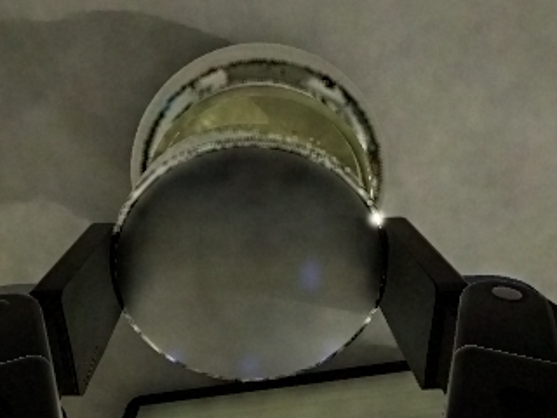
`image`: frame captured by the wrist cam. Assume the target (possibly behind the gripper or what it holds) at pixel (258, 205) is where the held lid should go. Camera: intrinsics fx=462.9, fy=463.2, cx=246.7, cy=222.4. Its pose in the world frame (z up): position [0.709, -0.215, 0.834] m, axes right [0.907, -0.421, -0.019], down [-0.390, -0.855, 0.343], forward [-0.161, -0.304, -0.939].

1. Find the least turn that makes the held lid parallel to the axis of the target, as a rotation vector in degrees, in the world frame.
[-5, 1, 0]
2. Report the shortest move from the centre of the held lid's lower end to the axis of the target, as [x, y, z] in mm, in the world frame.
[5.6, 6.4, 0.0]
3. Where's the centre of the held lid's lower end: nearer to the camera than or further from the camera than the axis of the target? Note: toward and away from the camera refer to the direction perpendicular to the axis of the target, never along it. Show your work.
Leading end at (249, 249), target at (258, 205)
Gap along the axis ≈ 10.7 mm
Pushed straight on, it lands at (249, 233)
Its miss has a component of 28.6 px further from the camera
Scale that way ≈ 3.5 px/mm
Offset = 28.6 / 3.5 = 8.2 mm
=> Further
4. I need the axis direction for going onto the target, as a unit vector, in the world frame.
[0.00, 0.00, -1.00]
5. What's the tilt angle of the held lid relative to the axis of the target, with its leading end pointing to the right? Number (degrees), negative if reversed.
-1
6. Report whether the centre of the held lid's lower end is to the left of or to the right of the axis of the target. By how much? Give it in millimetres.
2.4 mm left
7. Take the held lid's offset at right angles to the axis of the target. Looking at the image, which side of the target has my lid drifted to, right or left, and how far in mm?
Left, 2.4 mm
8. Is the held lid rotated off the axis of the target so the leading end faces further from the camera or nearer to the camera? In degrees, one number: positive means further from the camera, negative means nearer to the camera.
-5
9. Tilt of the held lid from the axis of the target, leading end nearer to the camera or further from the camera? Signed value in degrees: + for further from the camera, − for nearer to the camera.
-5
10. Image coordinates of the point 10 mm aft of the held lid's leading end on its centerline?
(249, 269)
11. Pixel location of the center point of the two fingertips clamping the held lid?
(249, 251)
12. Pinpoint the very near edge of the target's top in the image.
(261, 84)
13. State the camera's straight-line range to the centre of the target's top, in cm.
12.3 cm
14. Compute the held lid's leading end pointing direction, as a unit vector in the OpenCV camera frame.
[0.00, -0.42, 0.91]
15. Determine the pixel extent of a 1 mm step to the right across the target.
3.8
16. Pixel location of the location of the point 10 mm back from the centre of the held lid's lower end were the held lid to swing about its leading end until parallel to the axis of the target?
(248, 266)
